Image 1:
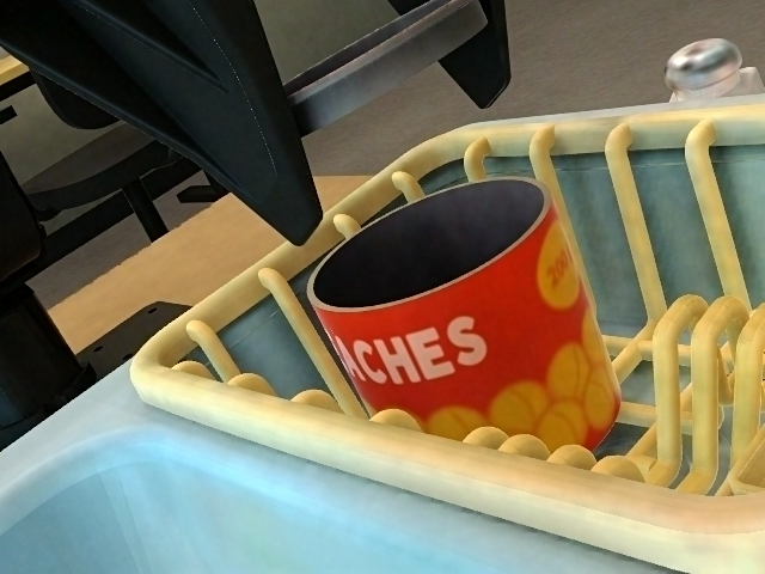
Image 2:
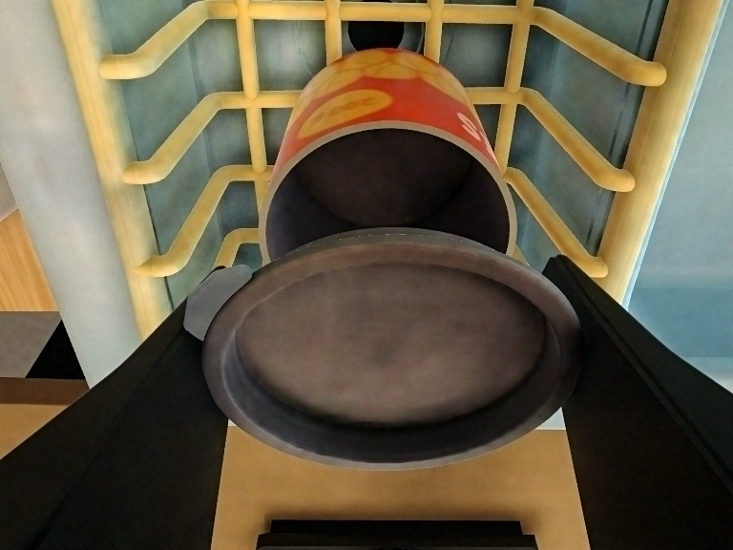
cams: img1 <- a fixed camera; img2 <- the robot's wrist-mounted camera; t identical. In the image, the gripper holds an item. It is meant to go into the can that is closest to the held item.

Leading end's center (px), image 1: (370, 86)
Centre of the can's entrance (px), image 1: (426, 240)
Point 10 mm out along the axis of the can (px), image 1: (410, 204)
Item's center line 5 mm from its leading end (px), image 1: (359, 66)
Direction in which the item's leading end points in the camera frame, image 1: [0.48, 0.83, 0.27]
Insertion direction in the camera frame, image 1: [0.39, 0.84, 0.38]
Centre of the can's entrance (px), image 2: (387, 241)
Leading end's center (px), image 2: (390, 344)
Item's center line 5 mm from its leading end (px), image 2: (391, 366)
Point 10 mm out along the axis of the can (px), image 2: (388, 265)
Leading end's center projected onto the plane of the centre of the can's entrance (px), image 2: (384, 231)
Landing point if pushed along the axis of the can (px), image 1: (436, 239)
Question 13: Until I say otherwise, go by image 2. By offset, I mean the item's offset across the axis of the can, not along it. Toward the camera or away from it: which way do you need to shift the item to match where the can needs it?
Away
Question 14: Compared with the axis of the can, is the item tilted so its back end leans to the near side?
No
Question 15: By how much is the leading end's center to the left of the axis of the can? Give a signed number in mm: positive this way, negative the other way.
0.4
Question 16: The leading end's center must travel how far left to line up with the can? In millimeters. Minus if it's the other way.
-0.4
